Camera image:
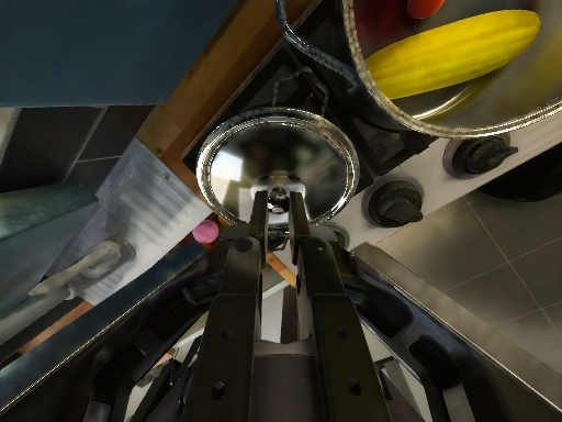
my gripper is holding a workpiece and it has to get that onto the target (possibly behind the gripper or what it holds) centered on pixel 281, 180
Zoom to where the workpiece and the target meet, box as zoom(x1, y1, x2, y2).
zoom(150, 70, 450, 370)
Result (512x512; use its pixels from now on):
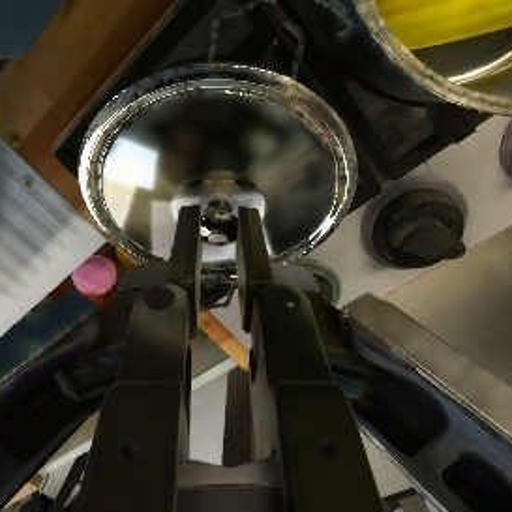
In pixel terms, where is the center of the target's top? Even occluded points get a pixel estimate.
(223, 187)
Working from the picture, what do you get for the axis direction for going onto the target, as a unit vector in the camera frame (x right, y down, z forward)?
[0.09, -0.40, 0.91]
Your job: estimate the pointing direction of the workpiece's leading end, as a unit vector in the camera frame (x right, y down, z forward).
[-0.01, -0.77, 0.64]
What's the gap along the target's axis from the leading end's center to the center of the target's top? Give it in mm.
Hard to tell when looking along the axis: roughly 14 to 29 mm. A side view would settle it.
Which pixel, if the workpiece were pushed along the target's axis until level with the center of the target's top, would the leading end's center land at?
(223, 187)
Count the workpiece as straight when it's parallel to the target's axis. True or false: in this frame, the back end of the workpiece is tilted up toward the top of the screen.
False
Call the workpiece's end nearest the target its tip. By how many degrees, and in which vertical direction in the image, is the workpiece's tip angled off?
26° up
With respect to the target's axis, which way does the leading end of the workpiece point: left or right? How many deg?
5 degrees left
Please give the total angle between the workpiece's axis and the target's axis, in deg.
27
